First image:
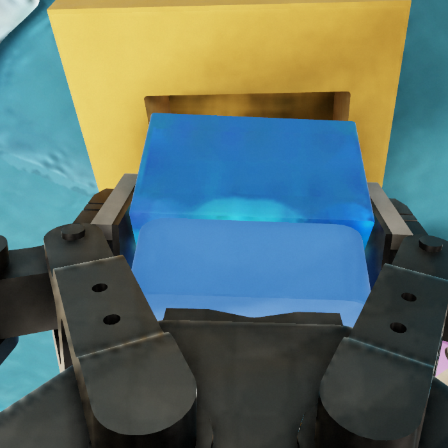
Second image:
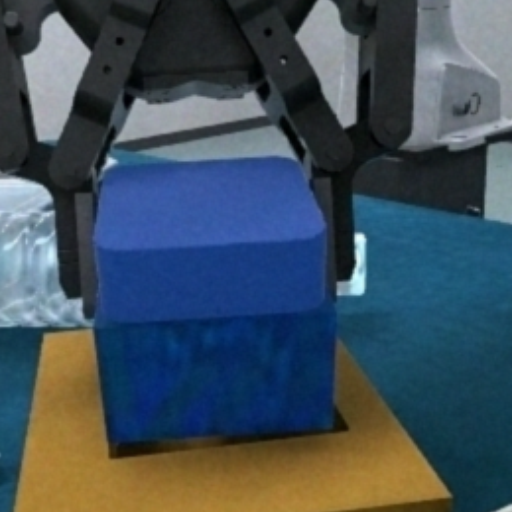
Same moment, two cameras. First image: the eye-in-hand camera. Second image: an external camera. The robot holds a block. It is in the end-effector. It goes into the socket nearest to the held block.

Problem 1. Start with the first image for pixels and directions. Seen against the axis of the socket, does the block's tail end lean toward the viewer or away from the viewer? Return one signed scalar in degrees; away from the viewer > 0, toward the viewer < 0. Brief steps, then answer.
Leading end at x=250, y=183
30 mm back along its center line: x=248, y=259
If it were straight, that would be at x=248, y=249
The difference has a component of 11.1 px away from the viewer
At about 2.24 px/mm, that's 11.1 / 2.24 = 5.0 mm
Its tail end leans asin(5.0 / 30) = 10° that way, so its leading end points toward the viewer
So: 10
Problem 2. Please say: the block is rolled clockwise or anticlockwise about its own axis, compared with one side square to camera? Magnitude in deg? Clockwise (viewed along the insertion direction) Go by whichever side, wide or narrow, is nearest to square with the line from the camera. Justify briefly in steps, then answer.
Across its leading end, its midline runs from x=160, y=180 to x=339, y=187
Square to the camera, that would run from x=160, y=181 to x=340, y=186
So it's rolled about 1° clockwise
So: clockwise, 1°
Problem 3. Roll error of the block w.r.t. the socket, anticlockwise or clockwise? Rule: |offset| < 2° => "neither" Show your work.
Across its leading end, its midline runs from x=160, y=180 to x=339, y=187
Matched to the socket, that would run from x=160, y=185 to x=340, y=182
So it's rolled about 5° clockwise
So: clockwise
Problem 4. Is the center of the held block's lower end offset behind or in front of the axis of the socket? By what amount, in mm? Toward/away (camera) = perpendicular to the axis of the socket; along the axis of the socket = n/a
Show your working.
The first image: leading end at x=250, y=183, socket at x=250, y=174
The second image: leading end at x=213, y=369, socket at x=214, y=389
Let g be the gap along the axis, d the offset away from the first image's camera, and s the offset to the right in the first image
s ≈ 0.0 mm
In the first image it looks 3.2 mm out along the axis: 0.64 g + 0.77 d = 3.2
In the second image it looks 6.1 mm out along the axis: 0.89 g - 0.45 d + 0.02 s = 6.1
Solving: g = 6.3 mm, d = -1.1 mm
So: in front, 1.1 mm
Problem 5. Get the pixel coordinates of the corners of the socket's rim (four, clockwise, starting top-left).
x=143, y=95, x=351, y=91, x=337, y=238, x=170, y=240
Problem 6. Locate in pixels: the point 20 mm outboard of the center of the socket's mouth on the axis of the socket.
x=249, y=213
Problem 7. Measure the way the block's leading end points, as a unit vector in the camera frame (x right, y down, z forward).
[0.01, -0.72, 0.70]
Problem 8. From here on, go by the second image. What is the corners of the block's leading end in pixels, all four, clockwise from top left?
x=116, y=323, x=298, y=311, x=333, y=428, x=106, y=443
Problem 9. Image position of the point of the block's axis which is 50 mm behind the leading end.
x=206, y=223
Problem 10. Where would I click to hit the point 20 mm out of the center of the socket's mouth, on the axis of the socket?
x=211, y=330
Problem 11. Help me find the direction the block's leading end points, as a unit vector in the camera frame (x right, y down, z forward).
[0.05, 0.88, 0.48]
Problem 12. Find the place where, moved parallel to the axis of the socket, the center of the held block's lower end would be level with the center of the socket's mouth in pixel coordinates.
x=214, y=388
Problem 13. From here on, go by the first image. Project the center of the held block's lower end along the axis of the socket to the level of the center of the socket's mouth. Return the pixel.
x=250, y=172
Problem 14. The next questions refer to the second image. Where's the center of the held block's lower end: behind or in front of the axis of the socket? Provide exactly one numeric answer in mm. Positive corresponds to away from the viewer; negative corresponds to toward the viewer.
1.0
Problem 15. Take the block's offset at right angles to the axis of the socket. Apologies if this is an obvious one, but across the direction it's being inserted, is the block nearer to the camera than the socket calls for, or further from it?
further
